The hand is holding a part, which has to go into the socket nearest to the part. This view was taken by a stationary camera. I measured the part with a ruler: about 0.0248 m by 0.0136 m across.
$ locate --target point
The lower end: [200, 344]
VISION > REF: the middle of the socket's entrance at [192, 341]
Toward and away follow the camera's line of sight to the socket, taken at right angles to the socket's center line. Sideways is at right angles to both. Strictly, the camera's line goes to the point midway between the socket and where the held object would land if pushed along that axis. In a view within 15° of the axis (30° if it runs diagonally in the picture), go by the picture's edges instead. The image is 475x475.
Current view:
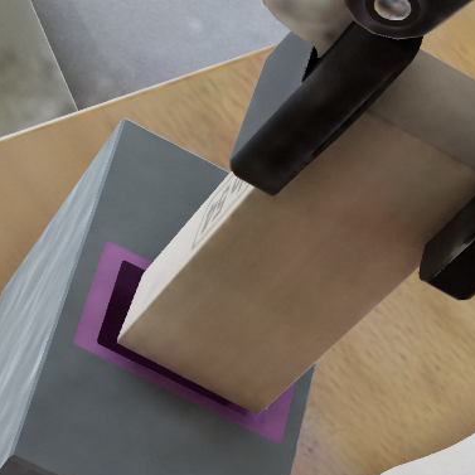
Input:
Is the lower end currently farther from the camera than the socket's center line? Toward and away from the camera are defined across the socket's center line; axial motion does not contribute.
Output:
no
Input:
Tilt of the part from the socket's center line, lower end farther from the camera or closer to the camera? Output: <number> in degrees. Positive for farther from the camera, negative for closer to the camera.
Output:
9
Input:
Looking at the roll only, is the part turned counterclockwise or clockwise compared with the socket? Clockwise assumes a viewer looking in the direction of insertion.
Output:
clockwise
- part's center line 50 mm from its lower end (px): [347, 192]
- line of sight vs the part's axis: 35°
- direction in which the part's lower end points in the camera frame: [-0.40, 0.43, 0.81]
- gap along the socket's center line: 2.5 mm
